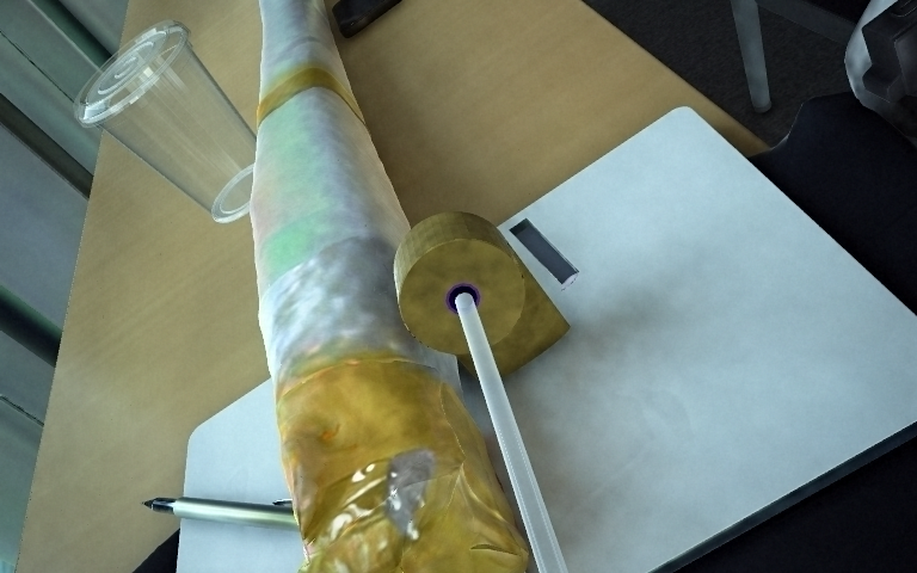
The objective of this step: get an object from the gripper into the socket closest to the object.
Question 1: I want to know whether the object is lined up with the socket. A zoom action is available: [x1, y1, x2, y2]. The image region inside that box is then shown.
[410, 230, 540, 360]
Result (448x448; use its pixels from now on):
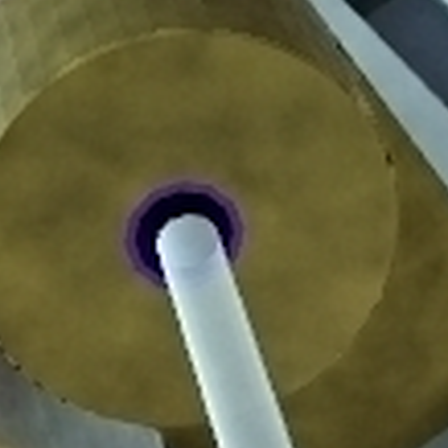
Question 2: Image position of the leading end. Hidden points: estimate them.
(187, 241)
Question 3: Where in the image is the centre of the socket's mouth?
(184, 236)
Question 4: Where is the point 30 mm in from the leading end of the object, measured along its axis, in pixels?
(249, 427)
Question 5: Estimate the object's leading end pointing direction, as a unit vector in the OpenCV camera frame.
[-0.17, -0.51, 0.84]
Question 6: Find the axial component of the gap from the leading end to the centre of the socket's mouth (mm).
8.4 mm
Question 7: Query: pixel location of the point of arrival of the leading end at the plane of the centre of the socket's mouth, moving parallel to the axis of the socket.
(175, 203)
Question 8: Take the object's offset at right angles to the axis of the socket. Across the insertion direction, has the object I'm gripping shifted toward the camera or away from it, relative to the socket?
It has shifted toward the camera.
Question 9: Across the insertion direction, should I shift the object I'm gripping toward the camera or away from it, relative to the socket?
I should shift it away from the camera.
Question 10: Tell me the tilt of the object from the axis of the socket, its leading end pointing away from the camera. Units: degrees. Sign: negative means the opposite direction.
-6.5
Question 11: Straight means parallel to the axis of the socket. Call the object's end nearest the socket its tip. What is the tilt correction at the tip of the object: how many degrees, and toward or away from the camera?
6.5° away from the camera
